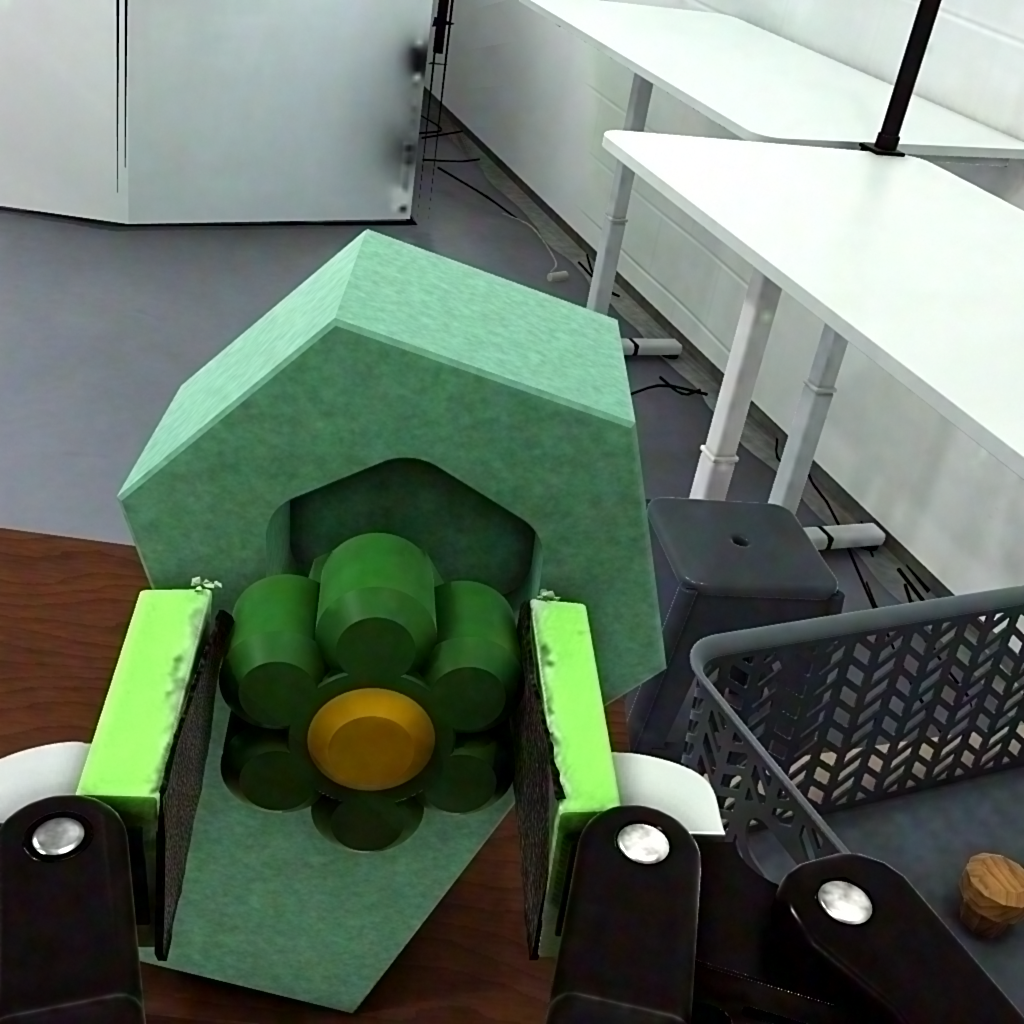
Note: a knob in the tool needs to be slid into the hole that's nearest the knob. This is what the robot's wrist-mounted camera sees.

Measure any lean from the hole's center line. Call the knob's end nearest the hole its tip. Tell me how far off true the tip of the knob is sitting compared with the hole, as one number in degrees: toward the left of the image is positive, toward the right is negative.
5°
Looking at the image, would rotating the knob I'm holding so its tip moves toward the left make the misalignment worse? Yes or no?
Yes
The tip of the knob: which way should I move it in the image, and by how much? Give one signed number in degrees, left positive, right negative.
-5°
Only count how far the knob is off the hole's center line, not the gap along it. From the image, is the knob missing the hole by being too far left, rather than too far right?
Yes
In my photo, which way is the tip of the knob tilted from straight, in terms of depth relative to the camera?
Away from the camera
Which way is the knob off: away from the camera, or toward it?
away
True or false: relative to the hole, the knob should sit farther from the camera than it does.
False
